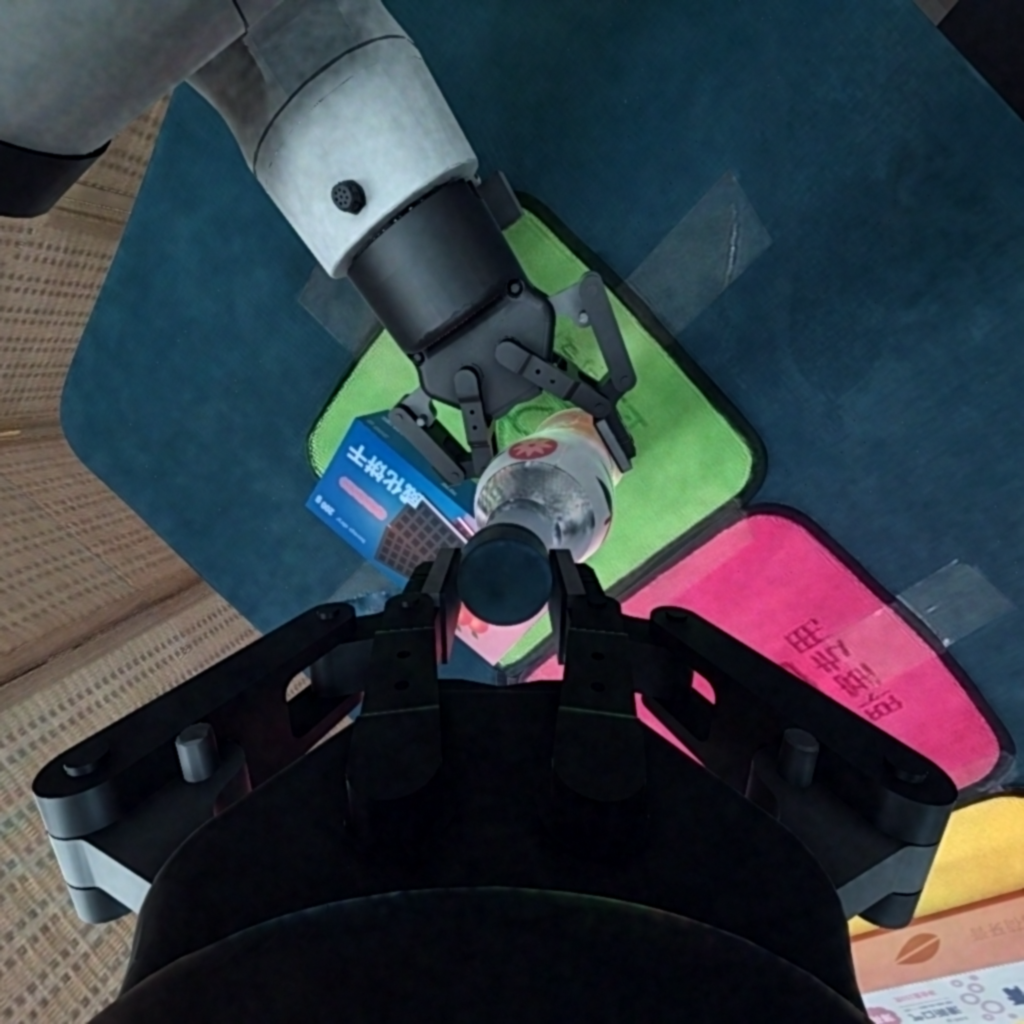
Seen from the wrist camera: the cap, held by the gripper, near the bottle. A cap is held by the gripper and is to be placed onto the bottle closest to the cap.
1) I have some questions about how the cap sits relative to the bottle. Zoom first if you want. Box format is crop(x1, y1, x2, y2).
crop(430, 490, 570, 630)
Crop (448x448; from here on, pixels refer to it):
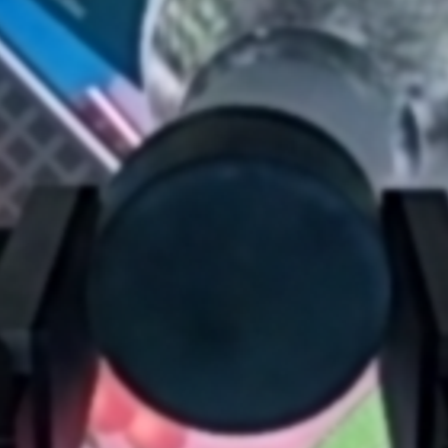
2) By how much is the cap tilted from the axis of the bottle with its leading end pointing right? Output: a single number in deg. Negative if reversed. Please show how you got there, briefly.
Leading end at [240, 239]
10 mm back along its center line: [239, 274]
If it were straight, that would be at [213, 277]
The difference has a component of 24.7 px right
At about 9.21 px/mm, that's 24.7 / 9.21 = 2.7 mm
Its rear end leans asin(2.7 / 10) = 16° that way, so its leading end points left
So: -16
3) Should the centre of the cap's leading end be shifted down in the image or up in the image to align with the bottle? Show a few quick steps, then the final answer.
Leading end at [240, 239], bottle at [254, 210]
Gap along the axis ≈ 4.9 mm
Pushed straight on, it lands at [252, 222]
Its miss has a component of 12.3 px down in the image
Scale that way ≈ 8.07 px/mm
Offset = 12.3 / 8.07 = 1.5 mm
So: up
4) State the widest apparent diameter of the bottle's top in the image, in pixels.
237 px
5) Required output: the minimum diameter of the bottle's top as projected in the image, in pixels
209 px
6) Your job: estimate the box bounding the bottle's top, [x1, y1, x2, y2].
[144, 97, 370, 317]
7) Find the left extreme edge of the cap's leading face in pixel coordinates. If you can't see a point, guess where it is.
[97, 237]
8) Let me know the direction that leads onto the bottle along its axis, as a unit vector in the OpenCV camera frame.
[0.27, -0.30, 0.92]
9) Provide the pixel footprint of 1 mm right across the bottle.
8.5
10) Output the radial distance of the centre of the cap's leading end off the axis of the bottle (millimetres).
1.5 mm
